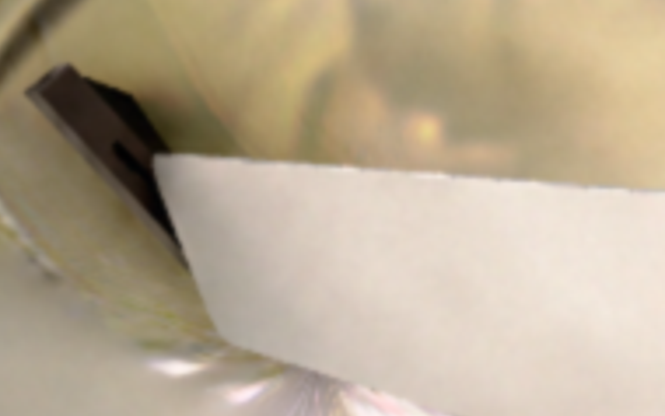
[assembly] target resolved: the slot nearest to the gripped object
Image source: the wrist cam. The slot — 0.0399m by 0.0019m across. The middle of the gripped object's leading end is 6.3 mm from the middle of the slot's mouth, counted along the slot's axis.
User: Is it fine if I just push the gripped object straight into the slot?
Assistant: No. Tilt the gripped object's rear end 4° to the left, pivoting on its leading end. Turn it 20° anticlockwise, as seen from its rear end. Shift the gripped object 1.5 mm to the right and 4.7 mm toward the top of the picture. Then slide it straight in.

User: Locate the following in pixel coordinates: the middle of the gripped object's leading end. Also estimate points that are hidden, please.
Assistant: (184, 246)

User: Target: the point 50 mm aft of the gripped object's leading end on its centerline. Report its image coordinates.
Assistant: (269, 265)

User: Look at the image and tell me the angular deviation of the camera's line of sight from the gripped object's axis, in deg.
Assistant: 17°

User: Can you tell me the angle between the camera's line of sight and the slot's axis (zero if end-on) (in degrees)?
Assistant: 12°

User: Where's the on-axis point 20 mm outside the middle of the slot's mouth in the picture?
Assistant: (208, 224)

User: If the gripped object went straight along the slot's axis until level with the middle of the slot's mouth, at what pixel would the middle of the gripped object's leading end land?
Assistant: (177, 245)

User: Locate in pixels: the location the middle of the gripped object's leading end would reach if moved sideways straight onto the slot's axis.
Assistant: (192, 222)
